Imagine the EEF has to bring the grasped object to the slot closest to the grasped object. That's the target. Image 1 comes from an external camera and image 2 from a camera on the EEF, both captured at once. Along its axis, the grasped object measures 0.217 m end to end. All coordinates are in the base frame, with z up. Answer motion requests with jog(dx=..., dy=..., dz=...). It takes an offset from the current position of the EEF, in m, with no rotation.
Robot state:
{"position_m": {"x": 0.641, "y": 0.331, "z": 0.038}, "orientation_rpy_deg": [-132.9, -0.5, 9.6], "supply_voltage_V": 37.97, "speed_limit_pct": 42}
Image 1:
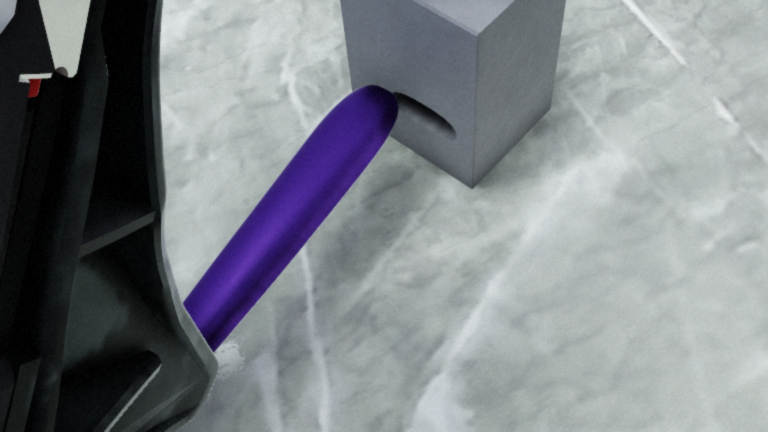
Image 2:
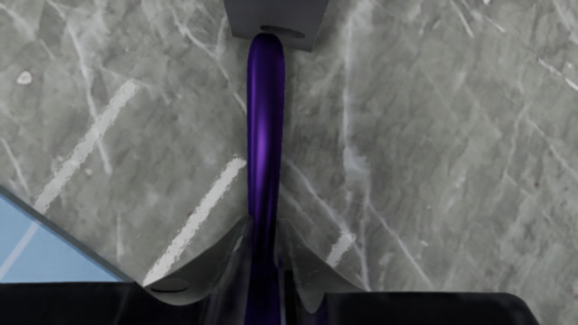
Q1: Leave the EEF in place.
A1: jog(dx=0.000, dy=0.000, dz=0.000)
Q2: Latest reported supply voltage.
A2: 37.97 V
